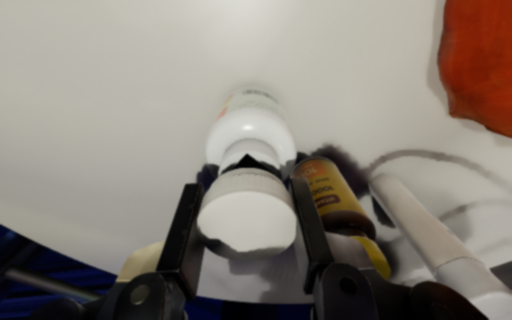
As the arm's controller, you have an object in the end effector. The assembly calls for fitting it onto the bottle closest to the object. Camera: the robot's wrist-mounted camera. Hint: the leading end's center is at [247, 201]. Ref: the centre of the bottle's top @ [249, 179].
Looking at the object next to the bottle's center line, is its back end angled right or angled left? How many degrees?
right, 1°
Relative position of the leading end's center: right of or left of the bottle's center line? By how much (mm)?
left, 0.5 mm
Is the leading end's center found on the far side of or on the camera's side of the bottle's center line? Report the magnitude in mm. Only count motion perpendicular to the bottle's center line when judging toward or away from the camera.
far side, 3.2 mm
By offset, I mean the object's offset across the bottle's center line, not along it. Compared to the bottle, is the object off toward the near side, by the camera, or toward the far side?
Toward the far side, 3.2 mm.
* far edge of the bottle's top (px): [248, 203]
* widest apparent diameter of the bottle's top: 64 px
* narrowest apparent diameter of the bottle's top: 52 px
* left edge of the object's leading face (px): [207, 200]
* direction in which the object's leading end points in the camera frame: [-0.02, -0.52, 0.85]
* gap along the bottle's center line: 12.6 mm
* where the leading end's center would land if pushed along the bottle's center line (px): [248, 184]
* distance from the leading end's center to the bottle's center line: 3.2 mm
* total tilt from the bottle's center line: 2°
